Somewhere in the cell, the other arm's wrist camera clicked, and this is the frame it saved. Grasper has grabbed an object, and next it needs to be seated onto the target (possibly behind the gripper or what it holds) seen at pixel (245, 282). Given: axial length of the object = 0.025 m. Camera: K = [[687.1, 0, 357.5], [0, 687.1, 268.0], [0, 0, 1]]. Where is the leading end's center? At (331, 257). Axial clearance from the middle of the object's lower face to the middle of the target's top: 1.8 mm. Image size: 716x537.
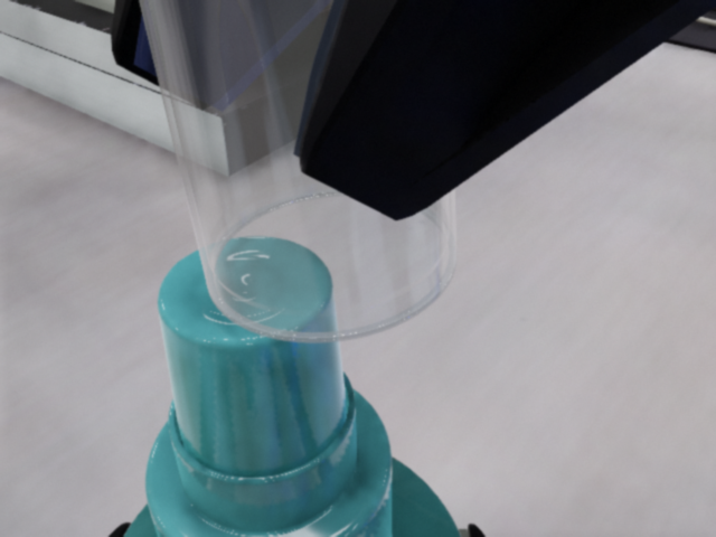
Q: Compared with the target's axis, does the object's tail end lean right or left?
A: left

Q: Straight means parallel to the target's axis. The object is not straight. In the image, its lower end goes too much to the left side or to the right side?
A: right

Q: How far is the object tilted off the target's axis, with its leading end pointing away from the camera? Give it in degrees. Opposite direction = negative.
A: -1

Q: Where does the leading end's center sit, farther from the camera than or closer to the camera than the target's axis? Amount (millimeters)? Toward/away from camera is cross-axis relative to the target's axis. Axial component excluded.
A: 0.3 mm farther

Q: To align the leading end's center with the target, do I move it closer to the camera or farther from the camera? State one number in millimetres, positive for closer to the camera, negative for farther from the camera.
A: 0.3

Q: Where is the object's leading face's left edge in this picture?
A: (206, 274)

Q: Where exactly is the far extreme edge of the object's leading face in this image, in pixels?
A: (321, 194)

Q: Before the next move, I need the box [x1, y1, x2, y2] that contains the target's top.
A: [155, 233, 332, 343]

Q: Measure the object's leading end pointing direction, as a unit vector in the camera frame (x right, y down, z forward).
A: [0.08, 0.80, 0.60]

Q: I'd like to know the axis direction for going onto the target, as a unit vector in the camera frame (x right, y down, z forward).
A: [0.00, 0.79, 0.61]

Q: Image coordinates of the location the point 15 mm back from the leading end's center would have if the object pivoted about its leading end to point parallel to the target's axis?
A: (326, 83)

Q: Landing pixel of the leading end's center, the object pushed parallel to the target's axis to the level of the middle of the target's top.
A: (331, 274)
